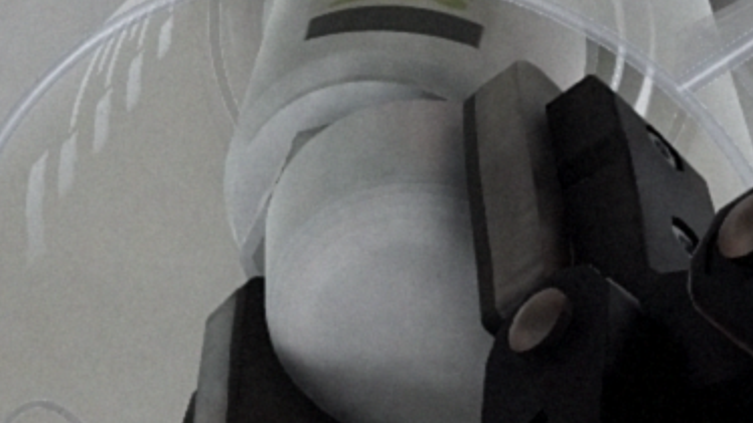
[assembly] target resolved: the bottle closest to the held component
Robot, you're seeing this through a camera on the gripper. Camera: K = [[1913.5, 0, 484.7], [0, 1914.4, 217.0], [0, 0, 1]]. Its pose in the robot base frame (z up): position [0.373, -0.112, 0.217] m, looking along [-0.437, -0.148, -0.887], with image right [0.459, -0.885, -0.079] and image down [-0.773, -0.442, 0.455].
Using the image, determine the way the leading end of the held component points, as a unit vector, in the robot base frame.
[0.02, 0.07, -1.00]
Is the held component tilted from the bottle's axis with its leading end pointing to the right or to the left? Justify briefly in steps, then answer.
Leading end at [427, 245]
10 mm back along its center line: [422, 299]
If it were straight, that would be at [416, 295]
The difference has a component of 6.3 px to the right
At about 10.6 px/mm, that's 6.3 / 10.6 = 0.6 mm
Its back end leans asin(0.6 / 10) = 3° that way, so its leading end points to the left
So: left
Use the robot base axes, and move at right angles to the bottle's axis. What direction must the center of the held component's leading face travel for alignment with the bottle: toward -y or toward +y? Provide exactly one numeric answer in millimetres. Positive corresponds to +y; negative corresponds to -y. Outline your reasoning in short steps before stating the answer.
Move to the right ≈ -5.6 mm, along [0.24, -0.97, 0.00]
Move further from the camera ≈ 7.4 mm, along [-0.97, -0.24, 0.00]
y: -5.6 × -0.97 + 7.4 × -0.24 = 3.7 mm
So: 3.7
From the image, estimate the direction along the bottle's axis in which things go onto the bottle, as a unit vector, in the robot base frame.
[0.00, 0.00, -1.00]
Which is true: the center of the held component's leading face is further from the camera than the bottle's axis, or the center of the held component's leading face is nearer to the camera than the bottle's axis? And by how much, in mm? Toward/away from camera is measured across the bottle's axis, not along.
nearer, 7.4 mm
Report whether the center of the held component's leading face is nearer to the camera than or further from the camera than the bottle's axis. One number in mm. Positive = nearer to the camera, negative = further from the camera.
7.4
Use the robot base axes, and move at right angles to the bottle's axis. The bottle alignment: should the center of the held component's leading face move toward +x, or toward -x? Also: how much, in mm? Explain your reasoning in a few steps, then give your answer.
Move to the right ≈ -5.6 mm, along [0.24, -0.97, 0.00]
Move further from the camera ≈ 7.4 mm, along [-0.97, -0.24, 0.00]
x: -5.6 × 0.24 + 7.4 × -0.97 = -8.5 mm
So: -x, 8.5 mm
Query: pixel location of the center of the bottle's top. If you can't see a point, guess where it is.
[364, 270]
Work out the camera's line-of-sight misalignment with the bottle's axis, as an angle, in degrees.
30°
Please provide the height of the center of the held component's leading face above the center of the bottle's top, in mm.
5.1 mm
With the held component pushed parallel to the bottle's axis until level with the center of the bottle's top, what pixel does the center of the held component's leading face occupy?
[433, 222]
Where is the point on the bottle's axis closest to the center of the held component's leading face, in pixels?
[357, 295]
